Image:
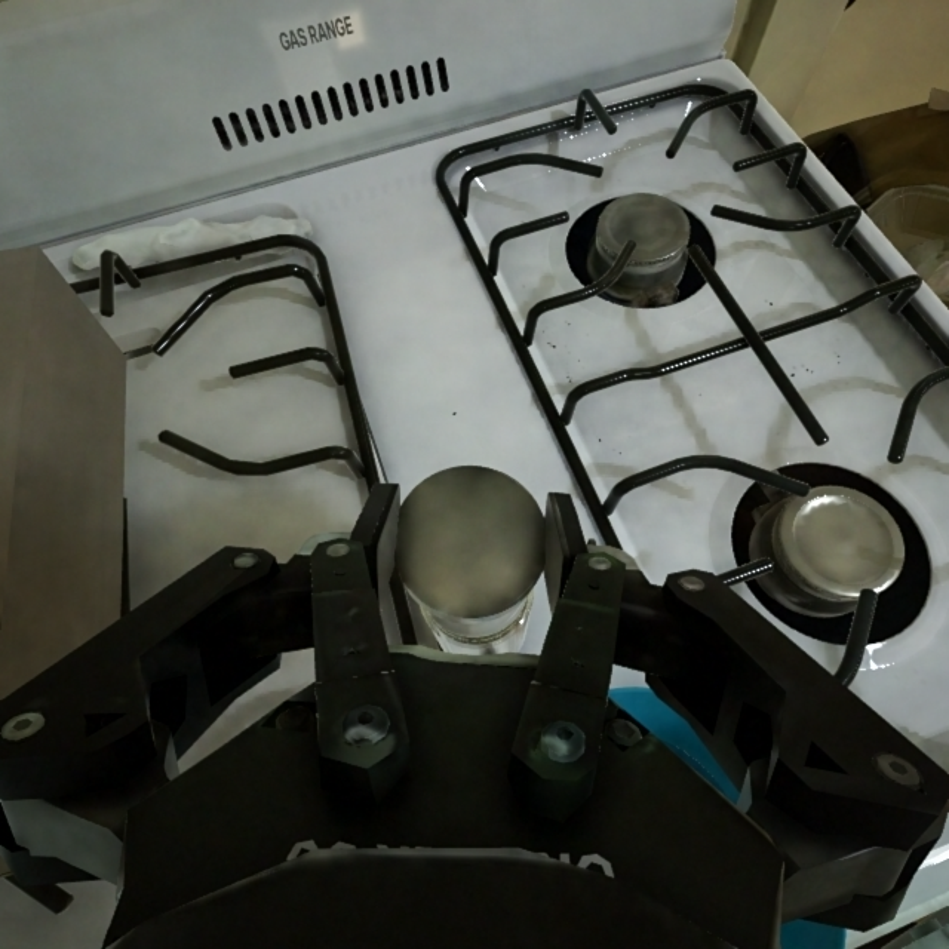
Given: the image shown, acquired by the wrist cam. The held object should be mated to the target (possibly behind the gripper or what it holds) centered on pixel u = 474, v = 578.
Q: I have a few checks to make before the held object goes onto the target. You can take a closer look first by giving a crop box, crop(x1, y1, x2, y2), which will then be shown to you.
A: crop(290, 410, 560, 680)
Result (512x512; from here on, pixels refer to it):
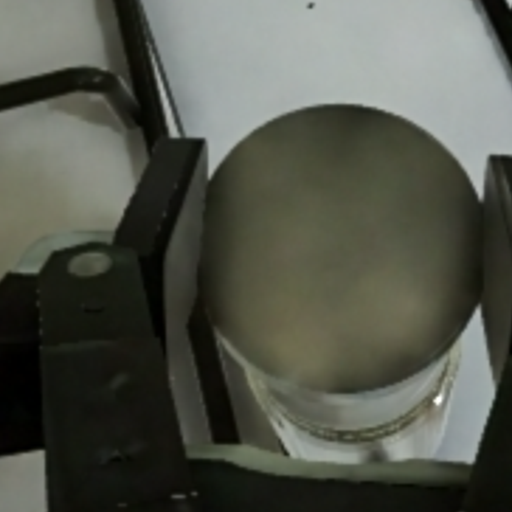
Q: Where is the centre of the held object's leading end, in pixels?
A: (338, 262)
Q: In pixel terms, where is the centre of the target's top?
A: (347, 318)
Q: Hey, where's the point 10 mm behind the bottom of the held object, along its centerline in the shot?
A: (340, 246)
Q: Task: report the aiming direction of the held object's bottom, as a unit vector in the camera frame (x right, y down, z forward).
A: [-0.04, 0.35, 0.93]
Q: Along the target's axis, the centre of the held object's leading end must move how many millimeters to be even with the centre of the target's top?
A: Unclear from nearly end-on: roughly 19 to 41 mm. A side view would settle it.
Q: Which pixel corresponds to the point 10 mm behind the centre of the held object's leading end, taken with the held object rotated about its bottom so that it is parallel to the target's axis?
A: (335, 242)
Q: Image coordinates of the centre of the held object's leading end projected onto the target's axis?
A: (340, 271)
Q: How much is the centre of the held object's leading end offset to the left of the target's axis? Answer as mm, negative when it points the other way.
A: 0.3
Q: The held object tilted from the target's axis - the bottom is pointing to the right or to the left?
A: left
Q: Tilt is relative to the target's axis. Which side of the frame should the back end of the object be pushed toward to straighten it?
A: Left
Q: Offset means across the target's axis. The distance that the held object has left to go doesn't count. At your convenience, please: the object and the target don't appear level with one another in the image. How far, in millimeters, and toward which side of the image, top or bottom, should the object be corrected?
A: Toward the bottom, 1.6 mm
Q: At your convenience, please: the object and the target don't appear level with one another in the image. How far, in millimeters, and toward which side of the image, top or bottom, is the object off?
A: Toward the top, 1.6 mm
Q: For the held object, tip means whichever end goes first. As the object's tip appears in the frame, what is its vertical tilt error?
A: Tip tilted up
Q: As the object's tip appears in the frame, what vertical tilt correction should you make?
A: Tip tilted down
